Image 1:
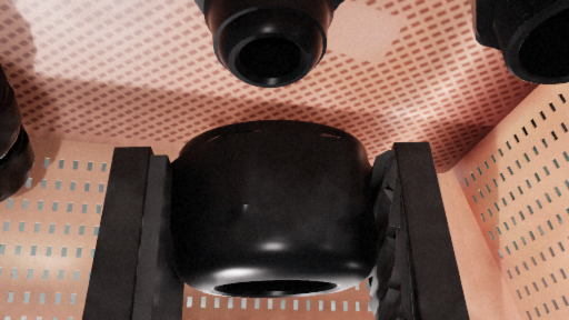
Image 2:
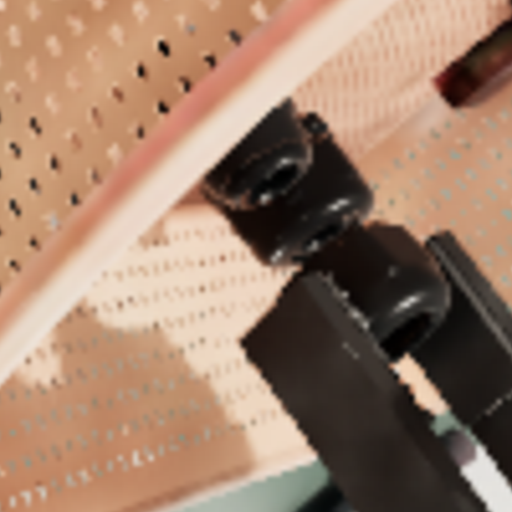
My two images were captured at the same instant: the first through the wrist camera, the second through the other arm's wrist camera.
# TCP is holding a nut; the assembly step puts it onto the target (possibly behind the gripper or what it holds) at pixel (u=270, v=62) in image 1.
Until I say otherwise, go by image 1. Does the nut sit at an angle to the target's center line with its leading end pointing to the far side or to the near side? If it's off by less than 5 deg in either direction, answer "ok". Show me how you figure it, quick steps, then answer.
If it were straight, the nut would be seen about 60° from end-on
It's seen about 69° from end-on
Its tail end leans 69 - 60 = 9° to the far side, so its leading end points to the near side
Answer: Near side

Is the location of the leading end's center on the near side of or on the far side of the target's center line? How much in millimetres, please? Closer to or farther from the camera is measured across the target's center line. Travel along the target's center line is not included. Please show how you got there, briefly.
Image 1: leading end at [273, 158], target at [270, 62]
Image 2: leading end at [330, 272], target at [275, 183]
Let g be the gap along the axis, d the offset away from image 1's camera, and s the offset to the right in image 1
s ≈ -0.2 mm
In image 1 it looks 19.3 mm out along the axis: 0.77 g + 0.64 d = 19.3
In image 2 it looks 27.4 mm out along the axis: 0.95 g - 0.21 d - 0.24 s = 27.4
Solving: g = 28.0 mm, d = -3.5 mm
Answer: Near side, 3.5 mm

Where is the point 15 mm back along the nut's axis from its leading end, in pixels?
[274, 229]

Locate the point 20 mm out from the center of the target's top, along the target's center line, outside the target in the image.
[273, 133]

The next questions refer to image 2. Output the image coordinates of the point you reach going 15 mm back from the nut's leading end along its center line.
[369, 311]

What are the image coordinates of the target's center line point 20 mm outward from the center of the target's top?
[319, 241]

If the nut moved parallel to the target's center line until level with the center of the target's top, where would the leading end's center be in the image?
[268, 191]

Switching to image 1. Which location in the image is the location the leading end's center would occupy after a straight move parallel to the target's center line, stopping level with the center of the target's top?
[269, 52]
